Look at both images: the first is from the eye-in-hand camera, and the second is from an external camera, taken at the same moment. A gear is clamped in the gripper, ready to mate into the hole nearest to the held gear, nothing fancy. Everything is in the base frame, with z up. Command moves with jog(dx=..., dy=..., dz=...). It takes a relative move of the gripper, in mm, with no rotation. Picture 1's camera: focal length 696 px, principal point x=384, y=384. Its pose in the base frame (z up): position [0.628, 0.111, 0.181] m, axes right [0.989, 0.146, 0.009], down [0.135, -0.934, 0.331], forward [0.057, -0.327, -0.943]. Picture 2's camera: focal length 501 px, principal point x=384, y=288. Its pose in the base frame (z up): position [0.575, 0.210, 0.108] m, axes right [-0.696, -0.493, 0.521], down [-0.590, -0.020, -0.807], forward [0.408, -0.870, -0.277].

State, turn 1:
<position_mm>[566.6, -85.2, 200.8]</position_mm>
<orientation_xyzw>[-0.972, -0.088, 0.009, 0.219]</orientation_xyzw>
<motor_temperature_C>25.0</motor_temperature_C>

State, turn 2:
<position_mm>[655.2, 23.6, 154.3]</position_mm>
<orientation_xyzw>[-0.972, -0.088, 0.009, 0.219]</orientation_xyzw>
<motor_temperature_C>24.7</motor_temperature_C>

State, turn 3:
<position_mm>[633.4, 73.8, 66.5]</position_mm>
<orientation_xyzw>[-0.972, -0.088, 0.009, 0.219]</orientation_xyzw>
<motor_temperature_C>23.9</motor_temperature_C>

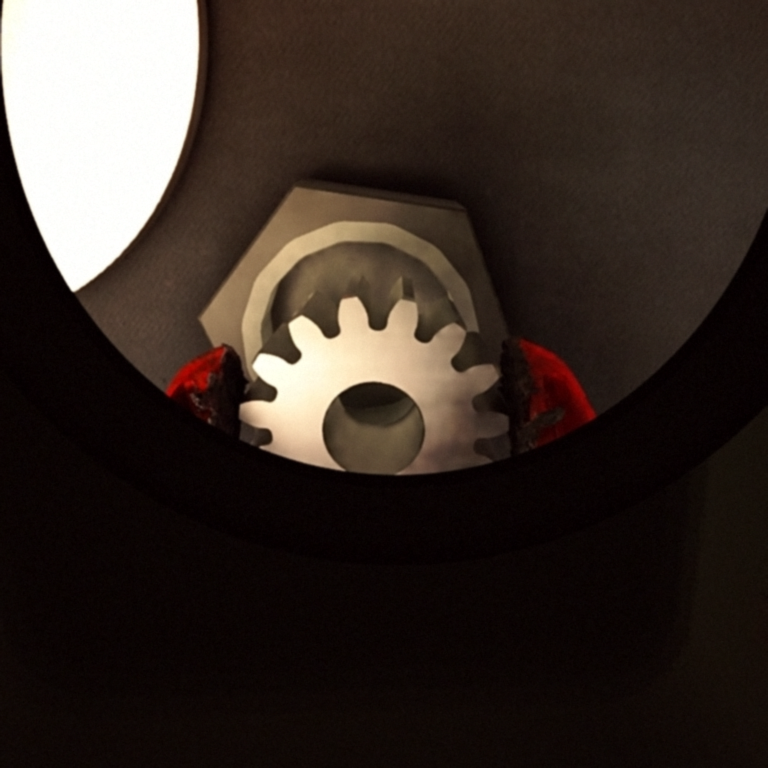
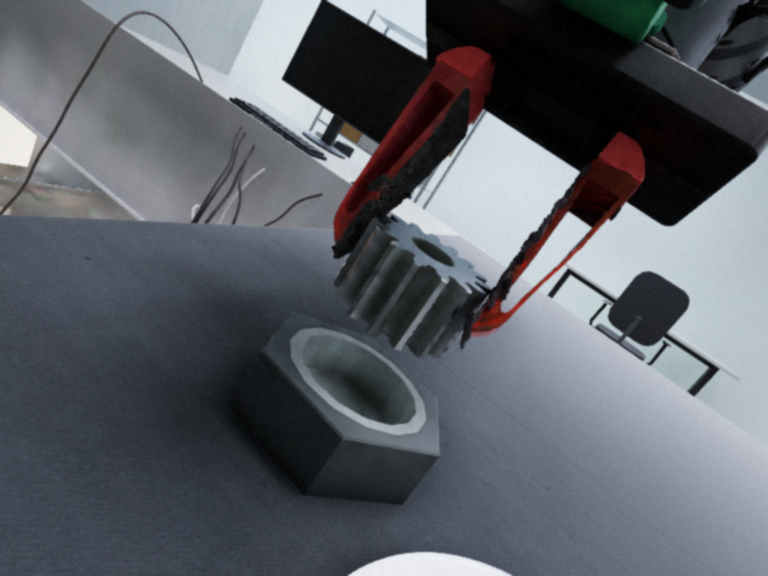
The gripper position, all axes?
[633.4, 73.8, 66.5]
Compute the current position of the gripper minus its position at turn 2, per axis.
[-21.8, 50.2, -87.8]
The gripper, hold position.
jog(dx=0.0, dy=0.0, dz=0.0)
